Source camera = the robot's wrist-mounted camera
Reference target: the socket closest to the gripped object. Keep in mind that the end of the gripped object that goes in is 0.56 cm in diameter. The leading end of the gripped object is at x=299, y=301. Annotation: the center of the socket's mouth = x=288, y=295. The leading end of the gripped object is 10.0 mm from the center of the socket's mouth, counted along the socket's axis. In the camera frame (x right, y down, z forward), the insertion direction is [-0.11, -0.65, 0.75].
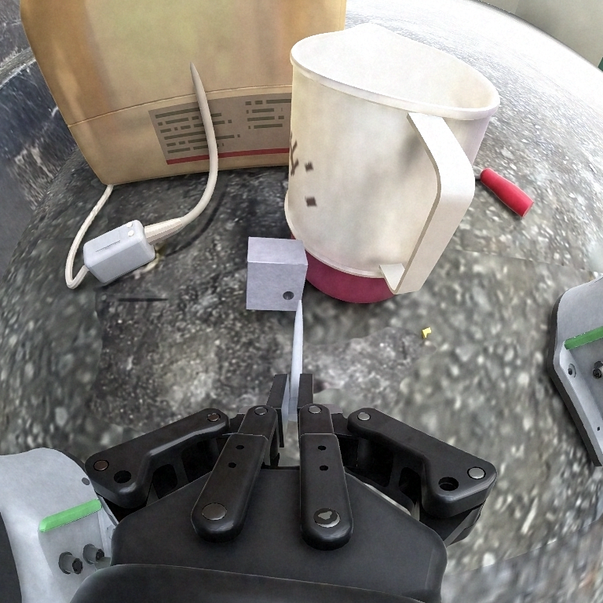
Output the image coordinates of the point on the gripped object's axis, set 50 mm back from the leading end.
x=297, y=359
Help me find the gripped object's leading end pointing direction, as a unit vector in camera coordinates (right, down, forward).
[0.03, -0.69, 0.72]
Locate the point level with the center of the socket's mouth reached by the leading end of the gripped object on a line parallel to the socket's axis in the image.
x=298, y=292
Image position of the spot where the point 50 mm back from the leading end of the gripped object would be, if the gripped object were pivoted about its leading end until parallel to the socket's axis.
x=309, y=356
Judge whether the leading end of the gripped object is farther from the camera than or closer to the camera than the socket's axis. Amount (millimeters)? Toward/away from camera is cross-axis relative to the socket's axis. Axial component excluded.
Closer, 1.8 mm
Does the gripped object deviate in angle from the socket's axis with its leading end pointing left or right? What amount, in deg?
Right, 8 deg
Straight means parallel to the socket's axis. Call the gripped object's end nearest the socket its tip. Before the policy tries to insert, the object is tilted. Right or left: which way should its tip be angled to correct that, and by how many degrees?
Left, 8 degrees
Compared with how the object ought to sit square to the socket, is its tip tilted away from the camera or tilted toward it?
Toward it
